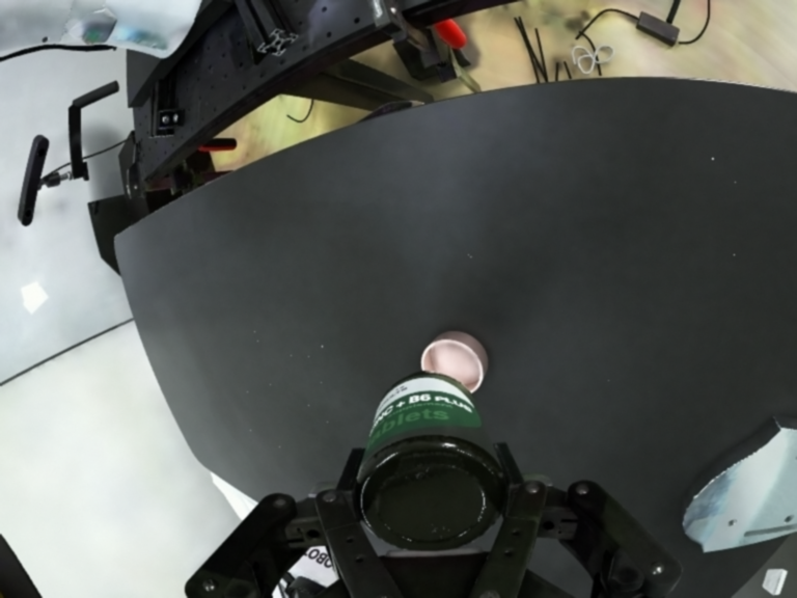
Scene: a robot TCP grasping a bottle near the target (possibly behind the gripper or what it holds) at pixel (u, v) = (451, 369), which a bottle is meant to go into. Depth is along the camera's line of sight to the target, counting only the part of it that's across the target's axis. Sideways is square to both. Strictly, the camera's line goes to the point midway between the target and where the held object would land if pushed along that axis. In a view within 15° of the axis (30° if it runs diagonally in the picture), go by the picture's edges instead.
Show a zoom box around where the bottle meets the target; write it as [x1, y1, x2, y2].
[210, 240, 520, 550]
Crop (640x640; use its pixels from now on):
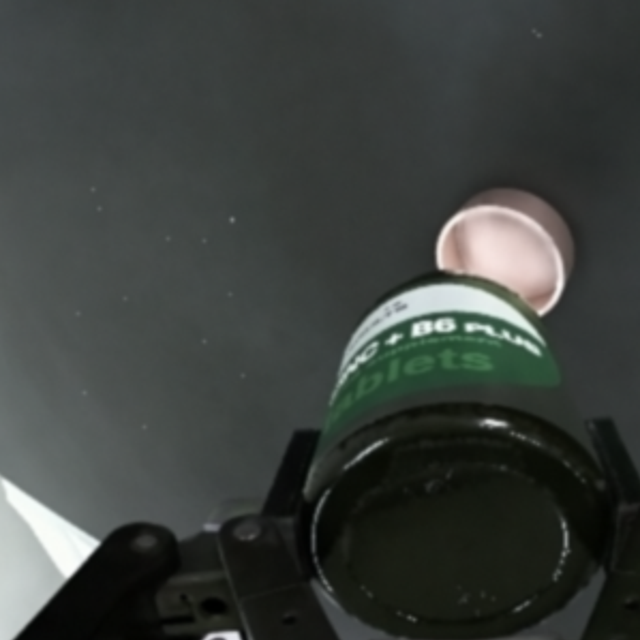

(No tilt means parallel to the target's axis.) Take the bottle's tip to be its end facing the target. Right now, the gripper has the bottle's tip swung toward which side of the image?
Left

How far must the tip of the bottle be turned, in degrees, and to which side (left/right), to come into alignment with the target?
14 degrees, right

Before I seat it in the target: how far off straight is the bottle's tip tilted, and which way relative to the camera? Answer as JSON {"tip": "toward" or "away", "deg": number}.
{"tip": "away", "deg": 25}

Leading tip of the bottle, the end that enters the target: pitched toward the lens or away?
Away

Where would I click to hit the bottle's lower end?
(448, 335)

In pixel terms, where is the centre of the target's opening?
(498, 267)

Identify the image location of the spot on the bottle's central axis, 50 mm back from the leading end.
(451, 404)

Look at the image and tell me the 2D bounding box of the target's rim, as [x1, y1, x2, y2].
[441, 212, 556, 319]

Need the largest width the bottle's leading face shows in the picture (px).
141 px

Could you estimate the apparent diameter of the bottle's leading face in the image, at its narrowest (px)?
127 px

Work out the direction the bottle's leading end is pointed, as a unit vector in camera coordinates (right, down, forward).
[0.06, -0.10, 0.99]

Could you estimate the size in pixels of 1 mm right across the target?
2.5

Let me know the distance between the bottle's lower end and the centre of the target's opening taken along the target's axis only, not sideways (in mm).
47.3 mm

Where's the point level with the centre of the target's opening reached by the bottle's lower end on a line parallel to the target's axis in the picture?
(497, 266)

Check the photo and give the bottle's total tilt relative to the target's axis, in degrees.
29°
